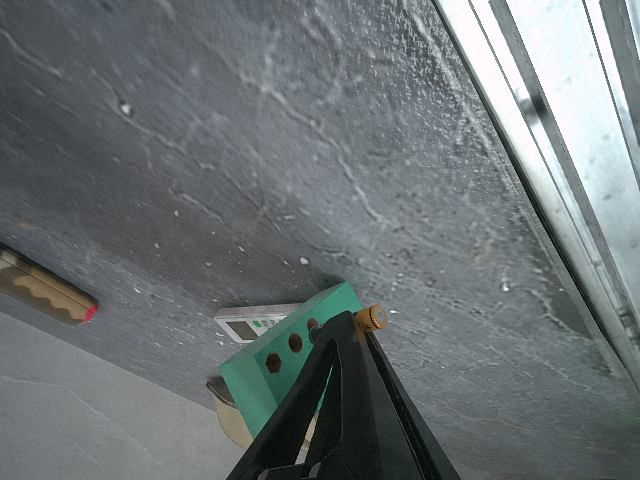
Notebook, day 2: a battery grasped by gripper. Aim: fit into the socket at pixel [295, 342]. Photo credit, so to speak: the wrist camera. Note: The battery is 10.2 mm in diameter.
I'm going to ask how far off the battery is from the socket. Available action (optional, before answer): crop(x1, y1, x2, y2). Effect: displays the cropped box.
crop(240, 280, 340, 380)
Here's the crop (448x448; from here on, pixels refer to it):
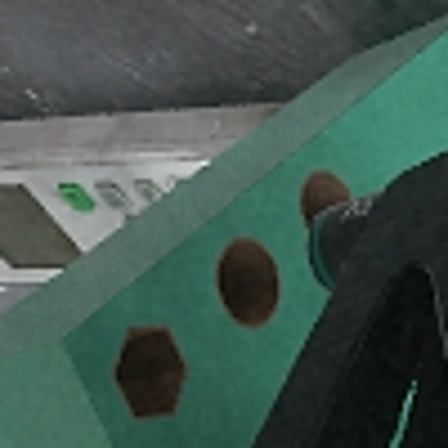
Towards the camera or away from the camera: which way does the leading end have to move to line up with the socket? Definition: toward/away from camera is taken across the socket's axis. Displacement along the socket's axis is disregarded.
Away
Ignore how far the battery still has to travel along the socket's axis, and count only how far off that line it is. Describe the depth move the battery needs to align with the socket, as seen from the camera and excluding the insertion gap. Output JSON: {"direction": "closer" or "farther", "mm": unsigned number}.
{"direction": "farther", "mm": 7}
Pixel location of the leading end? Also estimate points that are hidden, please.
[335, 253]
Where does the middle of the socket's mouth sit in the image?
[248, 281]
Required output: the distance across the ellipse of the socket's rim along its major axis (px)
85 px
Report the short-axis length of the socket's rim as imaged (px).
59 px
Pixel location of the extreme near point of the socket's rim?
[219, 290]
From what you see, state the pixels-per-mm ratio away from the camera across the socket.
5.5
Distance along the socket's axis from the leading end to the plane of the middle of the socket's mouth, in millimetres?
23 mm
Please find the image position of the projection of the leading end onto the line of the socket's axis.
[373, 244]
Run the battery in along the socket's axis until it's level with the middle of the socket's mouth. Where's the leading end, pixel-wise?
[210, 291]
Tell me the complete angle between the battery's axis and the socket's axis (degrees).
5°
